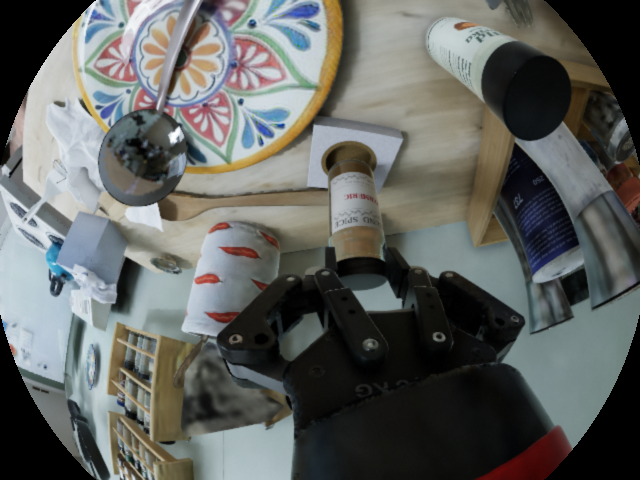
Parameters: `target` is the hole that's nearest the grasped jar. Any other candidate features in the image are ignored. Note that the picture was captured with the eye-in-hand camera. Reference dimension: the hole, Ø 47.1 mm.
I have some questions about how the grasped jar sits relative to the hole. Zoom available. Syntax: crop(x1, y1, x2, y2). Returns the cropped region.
crop(240, 90, 490, 340)
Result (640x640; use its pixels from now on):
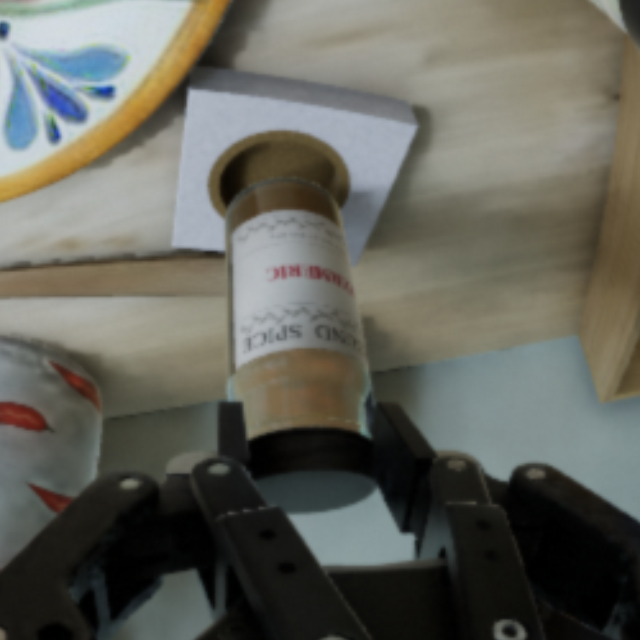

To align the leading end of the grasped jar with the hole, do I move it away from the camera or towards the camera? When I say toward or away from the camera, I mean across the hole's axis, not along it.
Towards

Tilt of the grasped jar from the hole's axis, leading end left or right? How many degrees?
Left, 1 degree

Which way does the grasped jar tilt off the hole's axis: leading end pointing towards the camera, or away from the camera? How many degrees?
Towards, 2 degrees

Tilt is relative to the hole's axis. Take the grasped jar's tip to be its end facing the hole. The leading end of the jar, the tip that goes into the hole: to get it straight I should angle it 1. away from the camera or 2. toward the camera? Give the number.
1

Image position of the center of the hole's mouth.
(279, 188)

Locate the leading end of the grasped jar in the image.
(282, 217)

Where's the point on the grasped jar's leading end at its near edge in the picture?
(278, 175)

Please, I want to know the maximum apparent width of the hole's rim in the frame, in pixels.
120 px

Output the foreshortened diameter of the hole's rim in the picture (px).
90 px

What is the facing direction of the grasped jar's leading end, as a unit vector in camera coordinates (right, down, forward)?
[0.01, -0.87, 0.49]

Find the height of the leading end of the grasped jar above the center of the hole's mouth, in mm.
7.3 mm

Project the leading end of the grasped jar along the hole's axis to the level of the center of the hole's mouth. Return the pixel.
(281, 205)
